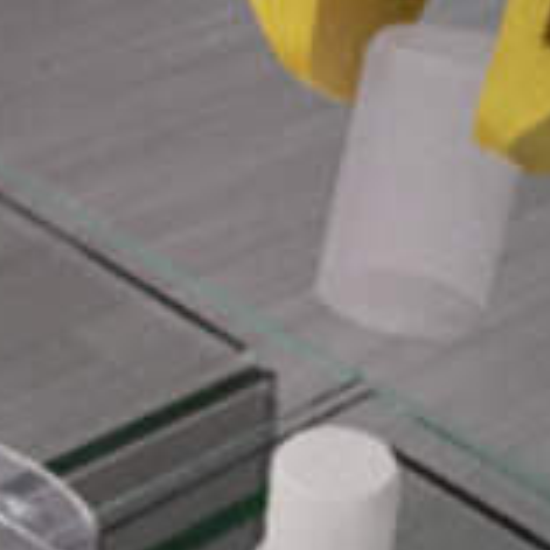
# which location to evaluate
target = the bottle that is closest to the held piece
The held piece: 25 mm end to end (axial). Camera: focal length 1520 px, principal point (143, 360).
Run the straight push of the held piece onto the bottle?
Not yet. Swing the held piece's back end 5° left and 9° closer to the camera, pivoting on its bottom. Shift the held piece 3.8 mm left and 6.8 mm closer to the camera. Then guide it straight on.
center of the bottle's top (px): (337, 459)
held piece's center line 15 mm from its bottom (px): (433, 152)
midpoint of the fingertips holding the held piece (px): (416, 121)
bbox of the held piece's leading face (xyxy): [315, 266, 483, 337]
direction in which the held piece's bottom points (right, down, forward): [-0.14, 0.89, 0.43]
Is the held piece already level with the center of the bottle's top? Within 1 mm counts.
no
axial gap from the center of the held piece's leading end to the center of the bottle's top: 14.9 mm
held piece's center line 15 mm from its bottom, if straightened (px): (419, 159)
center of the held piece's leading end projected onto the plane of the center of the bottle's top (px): (381, 425)
